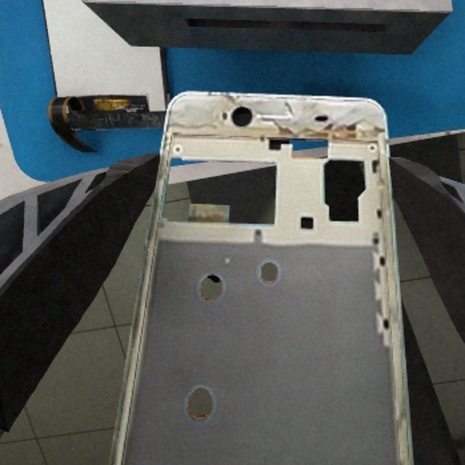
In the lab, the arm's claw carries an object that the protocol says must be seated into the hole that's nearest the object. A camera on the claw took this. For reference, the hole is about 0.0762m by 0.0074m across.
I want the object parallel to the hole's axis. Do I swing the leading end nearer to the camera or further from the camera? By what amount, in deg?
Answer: 4° nearer
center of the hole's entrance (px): [286, 25]
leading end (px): [277, 96]
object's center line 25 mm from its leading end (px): [275, 170]
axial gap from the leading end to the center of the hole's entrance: 27.3 mm
